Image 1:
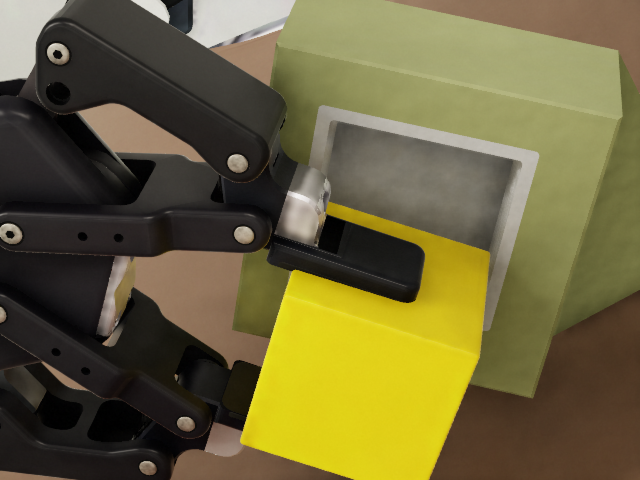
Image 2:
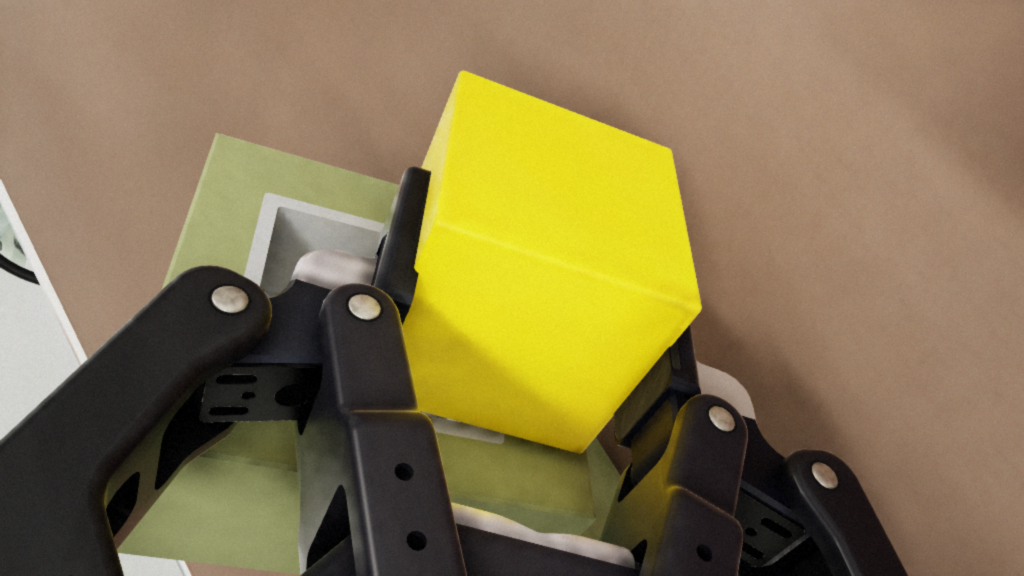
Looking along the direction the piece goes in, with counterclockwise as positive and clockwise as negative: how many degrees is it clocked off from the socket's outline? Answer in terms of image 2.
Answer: -6°
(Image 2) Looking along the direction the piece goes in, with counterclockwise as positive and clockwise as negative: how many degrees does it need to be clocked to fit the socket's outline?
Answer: 6°
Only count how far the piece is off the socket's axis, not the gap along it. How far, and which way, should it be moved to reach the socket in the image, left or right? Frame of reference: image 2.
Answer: 23.6 mm left
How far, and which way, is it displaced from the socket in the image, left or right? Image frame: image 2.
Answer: 23.6 mm right
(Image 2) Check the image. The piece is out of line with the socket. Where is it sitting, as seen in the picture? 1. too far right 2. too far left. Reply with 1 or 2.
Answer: 1
